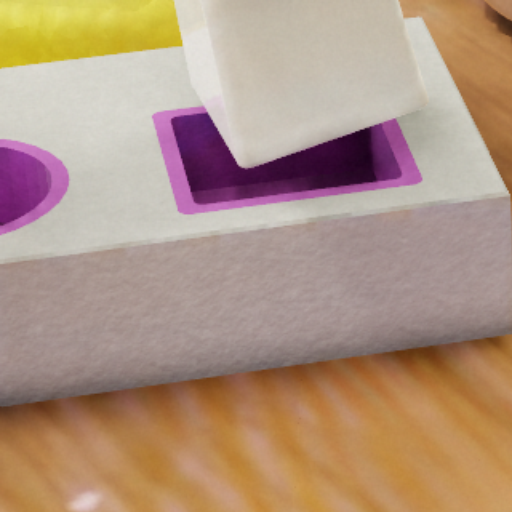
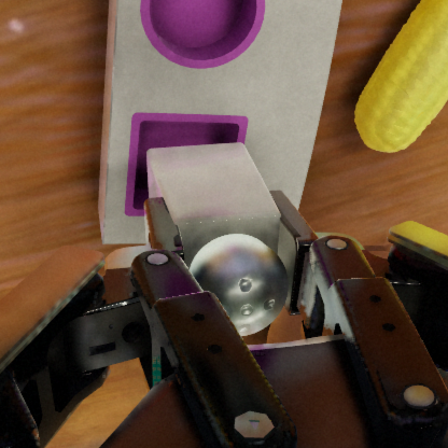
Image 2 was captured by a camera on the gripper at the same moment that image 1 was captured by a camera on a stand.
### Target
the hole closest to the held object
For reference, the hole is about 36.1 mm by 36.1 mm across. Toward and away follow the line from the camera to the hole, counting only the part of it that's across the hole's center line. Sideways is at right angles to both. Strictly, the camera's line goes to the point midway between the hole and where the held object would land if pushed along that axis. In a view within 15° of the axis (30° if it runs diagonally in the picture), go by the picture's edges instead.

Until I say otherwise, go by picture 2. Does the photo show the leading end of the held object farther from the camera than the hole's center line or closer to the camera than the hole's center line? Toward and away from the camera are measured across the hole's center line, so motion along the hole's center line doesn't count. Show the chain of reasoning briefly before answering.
Picture 2: leading end at [196, 191], hole at [185, 167]
Picture 1: leading end at [308, 95], hole at [284, 146]
Let g be the gap along the axis, d the offset away from picture 2's camera, and s the offset to the right in picture 2
s ≈ 0.5 mm
In picture 2 it looks 9.4 mm out along the axis: 0.51 g + 0.86 d = 9.4
In picture 1 it looks 8.6 mm out along the axis: 0.9 g + 0.24 d + 0.36 s = 8.6
Solving: g = 7.7 mm, d = 6.4 mm
=> Farther

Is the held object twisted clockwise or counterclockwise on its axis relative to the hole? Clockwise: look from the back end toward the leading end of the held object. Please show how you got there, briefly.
Across its leading end, its midline runs from [148, 194] to [243, 187]
Matched to the hole, that would run from [148, 189] to [243, 192]
So it's rolled about 7° counterclockwise
=> Counterclockwise

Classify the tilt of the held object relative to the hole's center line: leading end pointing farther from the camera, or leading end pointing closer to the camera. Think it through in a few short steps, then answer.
If it were straight, the held object would be seen about 33° from end-on
It's seen about 23° from end-on
Its back end leans 33 - 23 = 10° closer to the camera, so its leading end points farther from the camera
=> Farther
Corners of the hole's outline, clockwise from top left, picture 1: [169, 117], [367, 92], [404, 178], [194, 205]
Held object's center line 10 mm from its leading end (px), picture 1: [296, 47]
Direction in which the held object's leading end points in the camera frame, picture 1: [0.18, 0.79, 0.59]
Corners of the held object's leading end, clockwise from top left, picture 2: [145, 148], [243, 141], [242, 231], [150, 238]
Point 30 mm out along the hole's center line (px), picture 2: [203, 211]
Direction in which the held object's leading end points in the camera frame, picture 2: [-0.01, -0.36, 0.93]
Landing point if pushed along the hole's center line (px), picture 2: [192, 180]
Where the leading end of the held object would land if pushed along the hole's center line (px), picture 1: [312, 134]
